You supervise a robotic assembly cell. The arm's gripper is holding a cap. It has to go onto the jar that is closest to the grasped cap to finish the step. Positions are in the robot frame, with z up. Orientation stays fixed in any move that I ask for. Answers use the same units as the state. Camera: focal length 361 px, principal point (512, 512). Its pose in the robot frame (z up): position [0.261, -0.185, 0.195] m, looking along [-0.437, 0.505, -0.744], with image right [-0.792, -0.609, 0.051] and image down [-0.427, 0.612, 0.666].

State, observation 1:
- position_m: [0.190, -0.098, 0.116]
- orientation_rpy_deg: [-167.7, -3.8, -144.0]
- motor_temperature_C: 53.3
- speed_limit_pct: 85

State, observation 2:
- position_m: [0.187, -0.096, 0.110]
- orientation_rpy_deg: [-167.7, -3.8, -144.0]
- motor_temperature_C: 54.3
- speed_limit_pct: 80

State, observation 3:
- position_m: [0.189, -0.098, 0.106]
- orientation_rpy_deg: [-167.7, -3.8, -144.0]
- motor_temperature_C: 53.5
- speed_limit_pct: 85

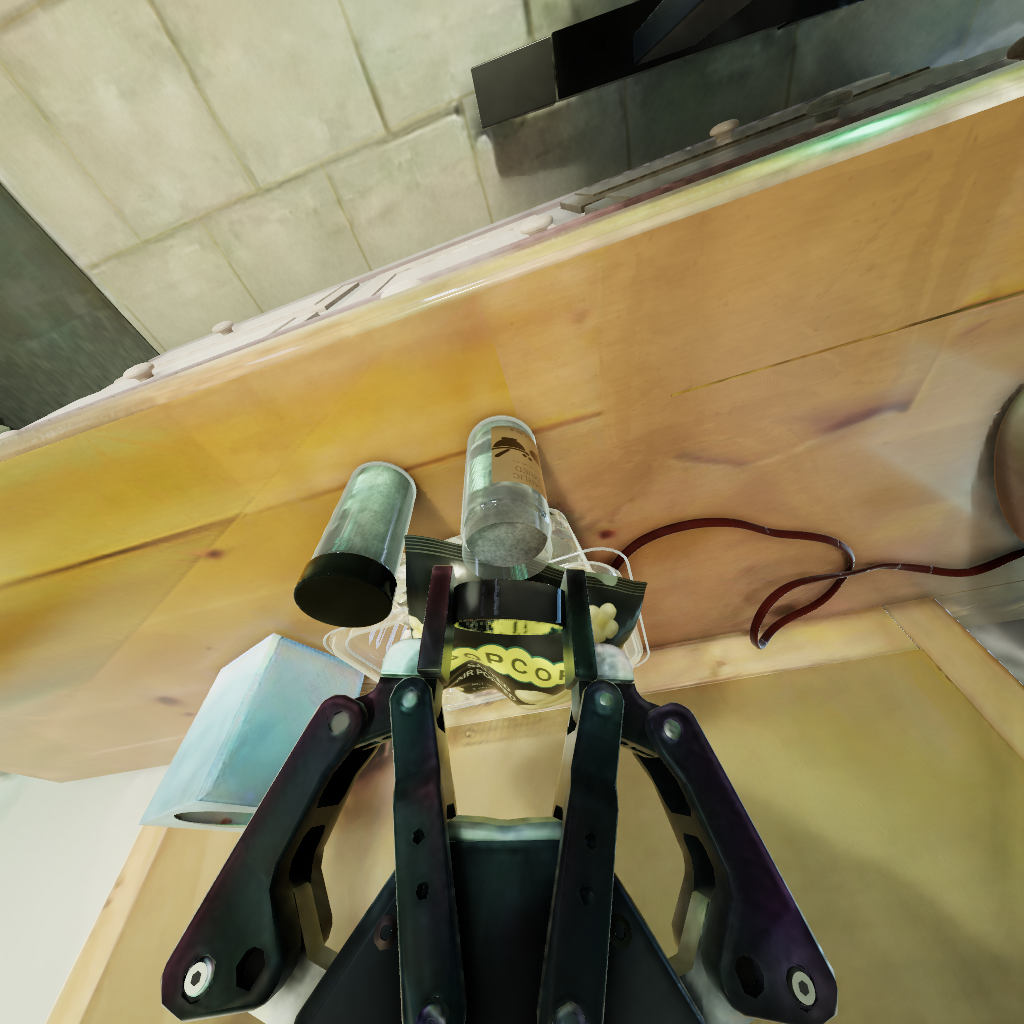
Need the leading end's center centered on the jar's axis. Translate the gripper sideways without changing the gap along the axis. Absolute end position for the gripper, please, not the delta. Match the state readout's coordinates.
[0.189, -0.098, 0.106]
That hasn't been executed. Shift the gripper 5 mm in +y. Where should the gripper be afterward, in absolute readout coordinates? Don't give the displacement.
[0.189, -0.093, 0.106]
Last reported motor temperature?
53.5 C
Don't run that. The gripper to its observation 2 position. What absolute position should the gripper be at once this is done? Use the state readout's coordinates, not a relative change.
[0.187, -0.096, 0.110]
